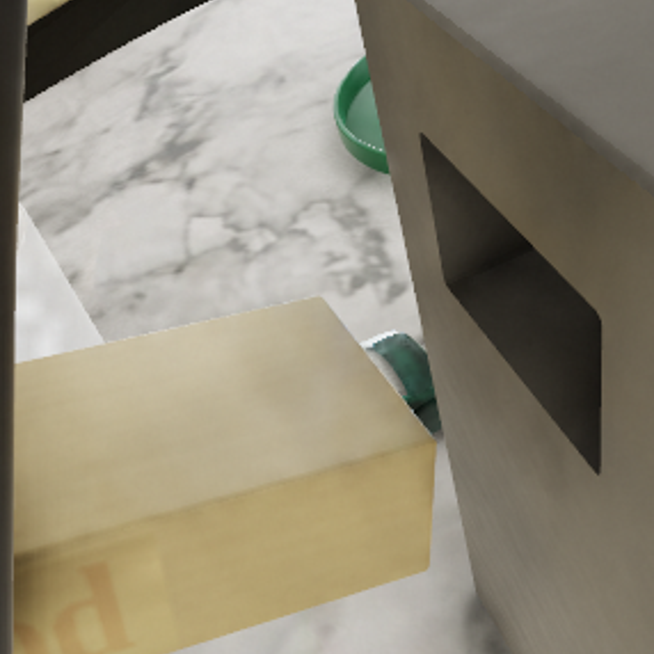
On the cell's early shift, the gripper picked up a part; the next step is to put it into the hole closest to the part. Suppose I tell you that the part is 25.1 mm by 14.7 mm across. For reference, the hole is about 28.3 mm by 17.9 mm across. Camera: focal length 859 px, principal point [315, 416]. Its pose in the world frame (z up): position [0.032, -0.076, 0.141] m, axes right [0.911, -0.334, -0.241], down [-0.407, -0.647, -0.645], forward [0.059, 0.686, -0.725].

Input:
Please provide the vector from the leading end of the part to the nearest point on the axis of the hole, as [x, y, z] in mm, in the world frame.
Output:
[0.0, -1.8, 9.9]
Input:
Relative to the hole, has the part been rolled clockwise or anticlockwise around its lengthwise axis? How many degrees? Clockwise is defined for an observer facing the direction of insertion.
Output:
anticlockwise, 7°
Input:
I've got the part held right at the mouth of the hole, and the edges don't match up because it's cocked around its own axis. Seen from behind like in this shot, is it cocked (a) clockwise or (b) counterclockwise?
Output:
b
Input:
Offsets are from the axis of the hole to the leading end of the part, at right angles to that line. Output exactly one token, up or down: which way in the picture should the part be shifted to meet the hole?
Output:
up
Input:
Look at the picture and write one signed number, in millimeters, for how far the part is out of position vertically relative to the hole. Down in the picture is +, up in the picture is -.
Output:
+5.4 mm
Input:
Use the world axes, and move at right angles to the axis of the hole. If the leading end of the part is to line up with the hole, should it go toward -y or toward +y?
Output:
-y
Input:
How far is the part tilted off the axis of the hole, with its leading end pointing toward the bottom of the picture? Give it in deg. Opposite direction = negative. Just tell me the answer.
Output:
9
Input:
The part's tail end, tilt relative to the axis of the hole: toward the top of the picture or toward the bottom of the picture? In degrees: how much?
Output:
up, 9°
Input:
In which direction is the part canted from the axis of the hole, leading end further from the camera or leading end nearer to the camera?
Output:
further
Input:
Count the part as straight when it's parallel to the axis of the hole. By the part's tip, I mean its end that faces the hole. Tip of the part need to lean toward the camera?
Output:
Yes
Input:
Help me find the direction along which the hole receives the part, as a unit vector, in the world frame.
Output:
[1.00, 0.00, 0.00]
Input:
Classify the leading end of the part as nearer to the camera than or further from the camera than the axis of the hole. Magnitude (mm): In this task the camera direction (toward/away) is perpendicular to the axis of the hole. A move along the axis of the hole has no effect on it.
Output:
further, 8.4 mm
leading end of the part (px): [373, 423]
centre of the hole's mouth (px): [505, 296]
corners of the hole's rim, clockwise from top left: [418, 128], [602, 316], [600, 479], [444, 283]
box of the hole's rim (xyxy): [418, 128, 602, 479]
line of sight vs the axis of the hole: 72°
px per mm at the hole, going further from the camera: 3.9
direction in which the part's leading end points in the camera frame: [0.94, -0.24, 0.25]
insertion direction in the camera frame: [0.91, -0.41, 0.06]
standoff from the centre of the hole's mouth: 13.3 mm
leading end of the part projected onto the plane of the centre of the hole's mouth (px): [504, 364]
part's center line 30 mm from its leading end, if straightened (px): [70, 559]
